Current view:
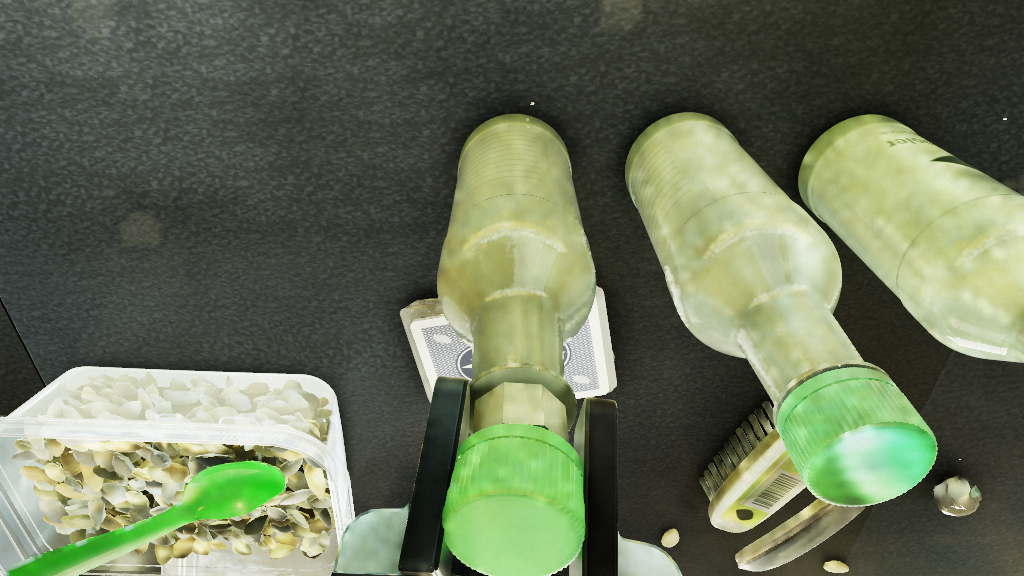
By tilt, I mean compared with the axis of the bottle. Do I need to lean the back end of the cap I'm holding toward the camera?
No.
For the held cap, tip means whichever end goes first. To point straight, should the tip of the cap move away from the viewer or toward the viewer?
toward
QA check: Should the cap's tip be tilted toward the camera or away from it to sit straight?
The tip should be tilted 2° toward the camera.
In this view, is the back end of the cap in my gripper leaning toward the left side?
Yes
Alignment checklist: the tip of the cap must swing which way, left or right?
left
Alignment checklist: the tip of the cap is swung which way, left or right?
right
